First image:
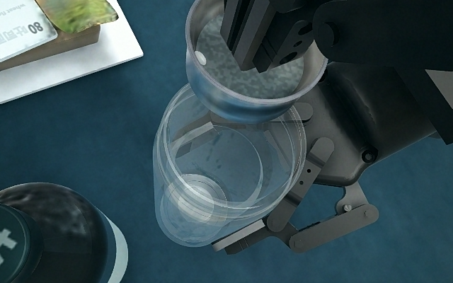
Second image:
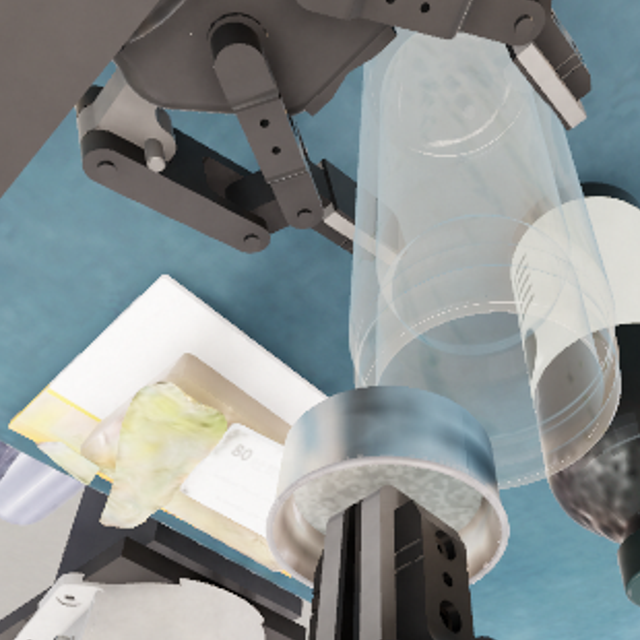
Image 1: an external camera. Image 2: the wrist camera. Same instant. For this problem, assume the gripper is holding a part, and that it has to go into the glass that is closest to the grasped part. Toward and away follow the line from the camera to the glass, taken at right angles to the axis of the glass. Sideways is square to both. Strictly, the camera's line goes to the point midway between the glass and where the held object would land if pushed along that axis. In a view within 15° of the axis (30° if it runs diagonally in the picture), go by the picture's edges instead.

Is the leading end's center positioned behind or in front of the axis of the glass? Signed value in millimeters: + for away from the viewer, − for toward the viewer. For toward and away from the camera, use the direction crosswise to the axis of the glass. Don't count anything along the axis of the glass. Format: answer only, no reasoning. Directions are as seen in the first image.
22.3
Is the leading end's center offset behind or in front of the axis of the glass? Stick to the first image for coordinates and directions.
behind
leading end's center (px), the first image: (245, 68)
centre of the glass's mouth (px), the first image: (235, 136)
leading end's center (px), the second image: (388, 463)
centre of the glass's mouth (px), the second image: (489, 409)
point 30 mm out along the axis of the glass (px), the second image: (500, 508)
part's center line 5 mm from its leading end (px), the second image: (388, 480)
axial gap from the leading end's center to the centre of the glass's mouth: 13.0 mm
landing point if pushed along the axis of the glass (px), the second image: (388, 422)
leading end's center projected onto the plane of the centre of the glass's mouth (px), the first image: (238, 84)
